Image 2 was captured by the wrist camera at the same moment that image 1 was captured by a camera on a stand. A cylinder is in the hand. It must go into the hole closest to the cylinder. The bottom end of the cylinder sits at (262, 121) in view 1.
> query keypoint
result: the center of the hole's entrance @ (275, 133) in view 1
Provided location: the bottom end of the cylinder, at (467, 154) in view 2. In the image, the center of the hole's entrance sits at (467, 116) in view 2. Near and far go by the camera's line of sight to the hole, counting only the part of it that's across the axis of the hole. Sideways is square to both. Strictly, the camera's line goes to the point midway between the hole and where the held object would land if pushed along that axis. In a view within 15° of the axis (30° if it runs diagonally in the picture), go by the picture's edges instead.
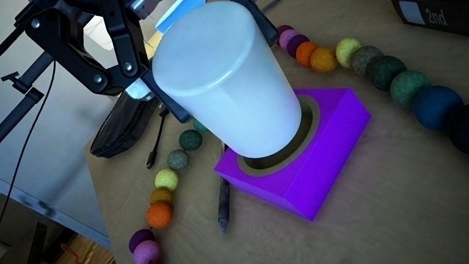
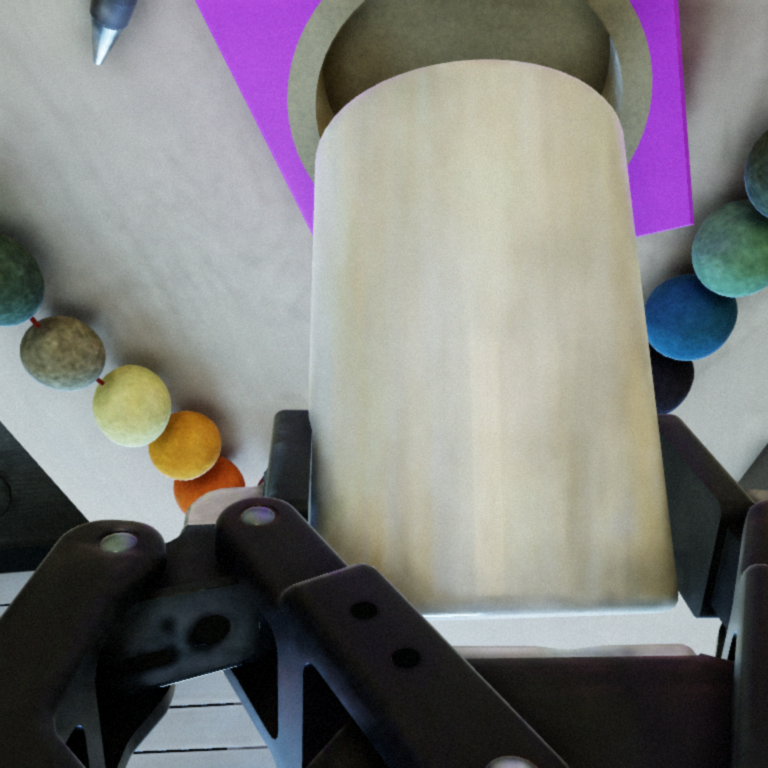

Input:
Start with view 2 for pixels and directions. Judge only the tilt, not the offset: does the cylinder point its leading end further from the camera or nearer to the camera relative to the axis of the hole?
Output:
Nearer
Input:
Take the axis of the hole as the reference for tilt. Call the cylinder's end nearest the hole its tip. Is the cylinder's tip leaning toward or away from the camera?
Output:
It's leaning toward the camera.
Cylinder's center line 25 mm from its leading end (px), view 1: (249, 104)
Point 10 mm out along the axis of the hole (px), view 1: (267, 125)
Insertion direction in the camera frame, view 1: [0.65, 0.59, 0.47]
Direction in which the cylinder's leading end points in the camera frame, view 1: [0.44, 0.44, 0.78]
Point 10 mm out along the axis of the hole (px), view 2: (468, 141)
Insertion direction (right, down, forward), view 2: [0.03, -0.76, 0.65]
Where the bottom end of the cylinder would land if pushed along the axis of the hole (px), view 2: (464, 112)
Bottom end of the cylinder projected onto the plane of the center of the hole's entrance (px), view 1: (274, 133)
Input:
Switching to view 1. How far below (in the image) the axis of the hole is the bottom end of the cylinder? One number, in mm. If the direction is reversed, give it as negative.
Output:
0.7
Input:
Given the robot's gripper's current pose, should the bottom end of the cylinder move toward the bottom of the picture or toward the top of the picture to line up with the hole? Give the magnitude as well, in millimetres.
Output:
0.7 mm up
